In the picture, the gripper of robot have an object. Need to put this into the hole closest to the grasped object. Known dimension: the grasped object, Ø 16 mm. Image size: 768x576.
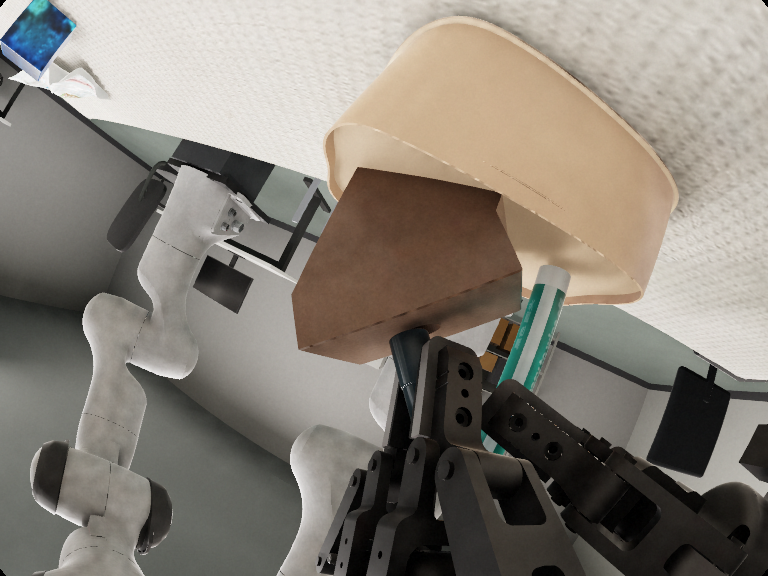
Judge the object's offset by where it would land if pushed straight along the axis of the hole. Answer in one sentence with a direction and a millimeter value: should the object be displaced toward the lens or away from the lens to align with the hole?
It should be displaced 8 mm away from the lens.

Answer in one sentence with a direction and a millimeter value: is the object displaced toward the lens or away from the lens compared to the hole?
It is displaced 8 mm toward the lens.

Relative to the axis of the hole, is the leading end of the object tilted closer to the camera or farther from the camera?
farther

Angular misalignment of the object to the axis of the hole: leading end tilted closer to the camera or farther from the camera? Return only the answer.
farther

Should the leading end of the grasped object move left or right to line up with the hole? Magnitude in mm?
right, 5 mm

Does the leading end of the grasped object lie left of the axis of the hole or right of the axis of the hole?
left

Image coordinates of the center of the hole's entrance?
[420, 331]

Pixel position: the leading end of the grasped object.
[408, 337]

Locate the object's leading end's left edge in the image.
[388, 342]

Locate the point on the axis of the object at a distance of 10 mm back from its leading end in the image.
[415, 360]

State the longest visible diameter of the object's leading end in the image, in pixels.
41 px

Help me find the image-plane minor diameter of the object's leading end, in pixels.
14 px

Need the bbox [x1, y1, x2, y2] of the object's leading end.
[388, 327, 428, 345]

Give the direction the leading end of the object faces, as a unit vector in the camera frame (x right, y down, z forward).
[-0.22, -0.84, 0.50]

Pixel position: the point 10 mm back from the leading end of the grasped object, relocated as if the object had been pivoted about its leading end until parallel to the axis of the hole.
[414, 361]

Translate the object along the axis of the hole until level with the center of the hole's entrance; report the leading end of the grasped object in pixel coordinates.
[406, 329]

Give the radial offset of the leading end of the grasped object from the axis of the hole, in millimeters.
10 mm
